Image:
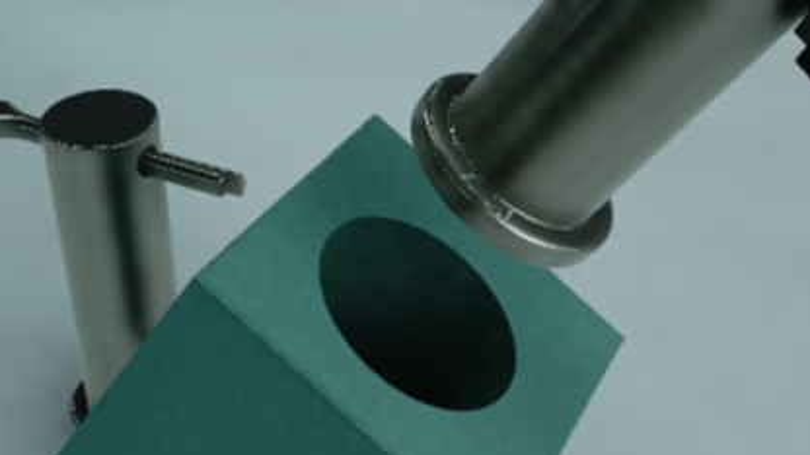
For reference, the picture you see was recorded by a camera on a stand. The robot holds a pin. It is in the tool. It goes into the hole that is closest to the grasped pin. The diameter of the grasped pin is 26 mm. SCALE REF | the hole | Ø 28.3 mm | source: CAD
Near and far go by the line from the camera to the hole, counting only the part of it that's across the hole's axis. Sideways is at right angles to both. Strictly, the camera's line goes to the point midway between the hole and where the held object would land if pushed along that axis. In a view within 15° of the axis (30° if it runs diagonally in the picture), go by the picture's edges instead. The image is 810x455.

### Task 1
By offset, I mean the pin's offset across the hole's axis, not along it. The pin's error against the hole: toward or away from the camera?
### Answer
Away

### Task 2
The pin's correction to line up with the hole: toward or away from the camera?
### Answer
Toward

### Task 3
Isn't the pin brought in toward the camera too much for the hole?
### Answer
No

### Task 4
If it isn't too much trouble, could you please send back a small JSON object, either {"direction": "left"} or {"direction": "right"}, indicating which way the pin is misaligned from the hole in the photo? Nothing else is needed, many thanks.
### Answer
{"direction": "left"}

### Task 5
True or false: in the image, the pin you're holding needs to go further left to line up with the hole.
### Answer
False
